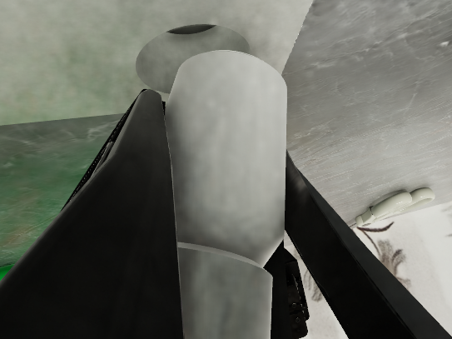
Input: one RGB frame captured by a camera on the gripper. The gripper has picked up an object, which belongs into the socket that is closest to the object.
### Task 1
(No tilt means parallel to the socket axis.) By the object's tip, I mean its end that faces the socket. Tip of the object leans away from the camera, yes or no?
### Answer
Yes

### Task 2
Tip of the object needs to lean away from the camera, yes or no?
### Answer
No

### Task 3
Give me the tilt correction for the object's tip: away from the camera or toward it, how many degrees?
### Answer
Toward the camera, 3°

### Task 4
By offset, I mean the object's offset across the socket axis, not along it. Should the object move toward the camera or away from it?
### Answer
toward

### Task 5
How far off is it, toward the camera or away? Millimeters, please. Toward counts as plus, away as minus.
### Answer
-1 mm

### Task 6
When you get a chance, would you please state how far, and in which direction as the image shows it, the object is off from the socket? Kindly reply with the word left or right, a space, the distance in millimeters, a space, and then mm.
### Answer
right 9 mm

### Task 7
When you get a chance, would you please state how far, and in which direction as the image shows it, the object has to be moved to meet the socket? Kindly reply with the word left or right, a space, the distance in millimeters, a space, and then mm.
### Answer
left 9 mm

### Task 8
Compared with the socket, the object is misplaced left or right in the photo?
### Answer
Right

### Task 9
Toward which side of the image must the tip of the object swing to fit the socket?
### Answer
Left

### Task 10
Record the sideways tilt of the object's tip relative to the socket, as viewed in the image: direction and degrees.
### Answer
Right, 19°

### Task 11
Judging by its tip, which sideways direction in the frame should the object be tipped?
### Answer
Left
